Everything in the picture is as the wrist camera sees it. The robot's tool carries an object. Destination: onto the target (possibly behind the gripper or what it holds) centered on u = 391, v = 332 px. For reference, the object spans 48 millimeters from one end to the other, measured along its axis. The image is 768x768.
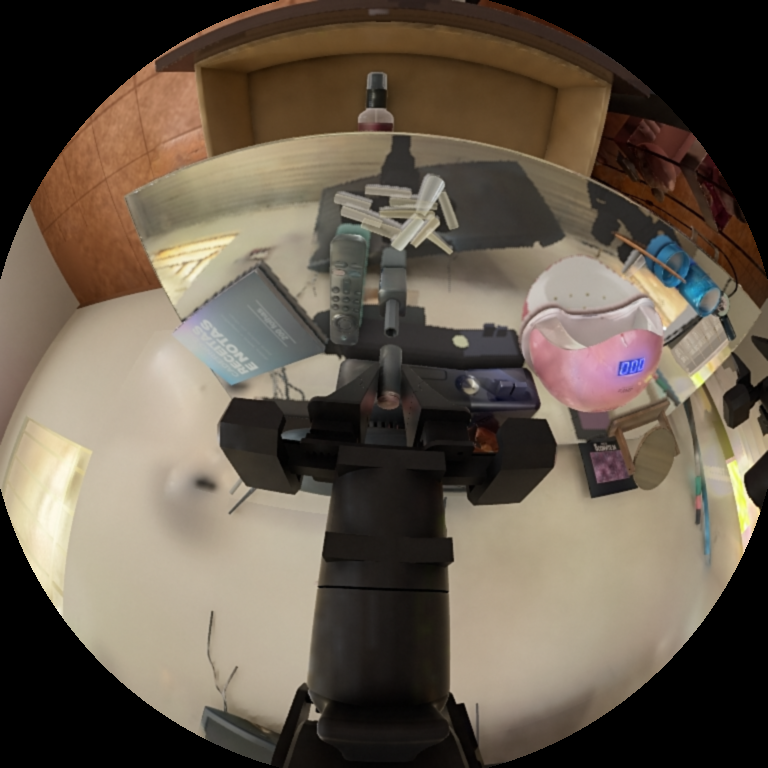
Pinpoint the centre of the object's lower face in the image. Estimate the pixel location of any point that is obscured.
x=391, y=350
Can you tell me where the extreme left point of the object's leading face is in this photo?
x=380, y=350
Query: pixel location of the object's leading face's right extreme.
x=401, y=351
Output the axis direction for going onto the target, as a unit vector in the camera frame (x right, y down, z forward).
[0.05, -0.81, 0.59]
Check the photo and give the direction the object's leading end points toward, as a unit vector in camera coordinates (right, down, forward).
[0.06, -0.87, 0.49]
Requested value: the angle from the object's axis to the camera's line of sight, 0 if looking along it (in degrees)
54
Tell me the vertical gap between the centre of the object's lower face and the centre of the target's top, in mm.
23.1
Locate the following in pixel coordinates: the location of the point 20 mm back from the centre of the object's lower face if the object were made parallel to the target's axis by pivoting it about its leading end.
x=390, y=370
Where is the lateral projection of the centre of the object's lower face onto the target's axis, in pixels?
x=390, y=352
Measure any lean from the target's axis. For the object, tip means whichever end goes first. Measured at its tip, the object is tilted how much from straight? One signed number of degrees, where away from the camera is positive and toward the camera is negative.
-7°
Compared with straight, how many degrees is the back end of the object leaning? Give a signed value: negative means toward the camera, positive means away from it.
+7°
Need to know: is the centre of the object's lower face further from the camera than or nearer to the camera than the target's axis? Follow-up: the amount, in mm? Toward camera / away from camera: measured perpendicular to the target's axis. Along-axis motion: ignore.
1.7 mm nearer
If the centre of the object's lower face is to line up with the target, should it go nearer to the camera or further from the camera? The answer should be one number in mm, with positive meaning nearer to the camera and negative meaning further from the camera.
-1.7
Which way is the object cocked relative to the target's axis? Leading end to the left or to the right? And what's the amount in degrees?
1° right
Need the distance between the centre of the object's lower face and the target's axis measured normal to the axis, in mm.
1.8
